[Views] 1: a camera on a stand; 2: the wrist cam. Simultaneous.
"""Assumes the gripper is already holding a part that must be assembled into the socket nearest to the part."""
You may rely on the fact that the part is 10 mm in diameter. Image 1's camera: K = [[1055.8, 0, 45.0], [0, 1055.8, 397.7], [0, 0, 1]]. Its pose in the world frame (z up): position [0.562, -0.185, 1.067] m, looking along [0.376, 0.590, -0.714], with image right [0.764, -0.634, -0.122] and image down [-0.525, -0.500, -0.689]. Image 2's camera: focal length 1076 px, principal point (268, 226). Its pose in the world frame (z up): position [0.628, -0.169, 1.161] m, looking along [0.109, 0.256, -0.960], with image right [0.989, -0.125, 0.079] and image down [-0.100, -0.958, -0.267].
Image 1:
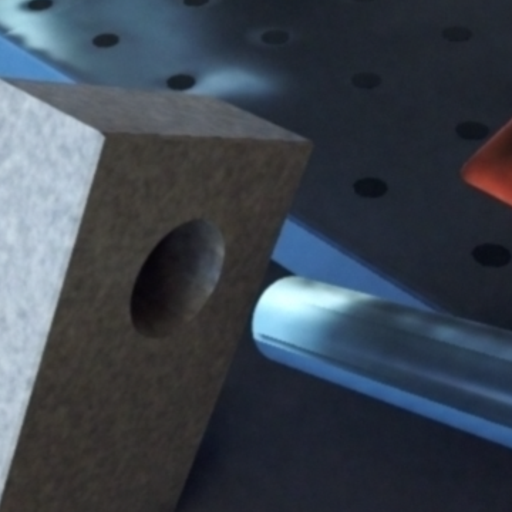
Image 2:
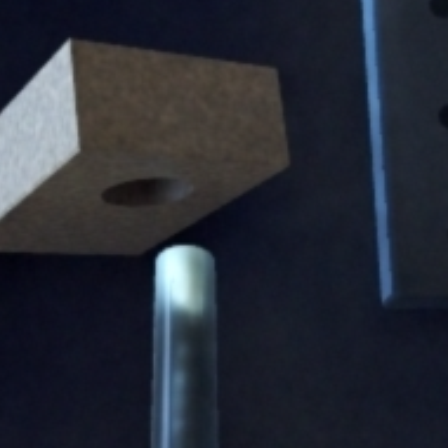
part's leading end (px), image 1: (284, 318)
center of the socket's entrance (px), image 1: (178, 280)
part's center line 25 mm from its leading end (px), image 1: (456, 371)
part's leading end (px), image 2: (185, 260)
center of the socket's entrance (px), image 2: (147, 192)
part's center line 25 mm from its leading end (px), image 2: (184, 392)
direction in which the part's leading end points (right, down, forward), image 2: [-0.04, -0.80, 0.59]
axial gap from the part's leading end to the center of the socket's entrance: 12.0 mm
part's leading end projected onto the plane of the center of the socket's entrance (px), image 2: (177, 193)
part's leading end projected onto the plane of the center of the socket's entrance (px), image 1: (209, 273)

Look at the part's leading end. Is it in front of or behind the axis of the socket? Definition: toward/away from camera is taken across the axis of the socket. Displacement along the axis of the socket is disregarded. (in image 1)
behind

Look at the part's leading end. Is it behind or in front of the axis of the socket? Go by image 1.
behind

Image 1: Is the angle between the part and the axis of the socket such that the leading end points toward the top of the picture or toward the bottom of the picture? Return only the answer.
down

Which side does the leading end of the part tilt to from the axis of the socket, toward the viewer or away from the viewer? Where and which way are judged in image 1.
away

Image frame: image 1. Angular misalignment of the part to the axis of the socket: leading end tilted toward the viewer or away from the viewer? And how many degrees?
away, 20 deg
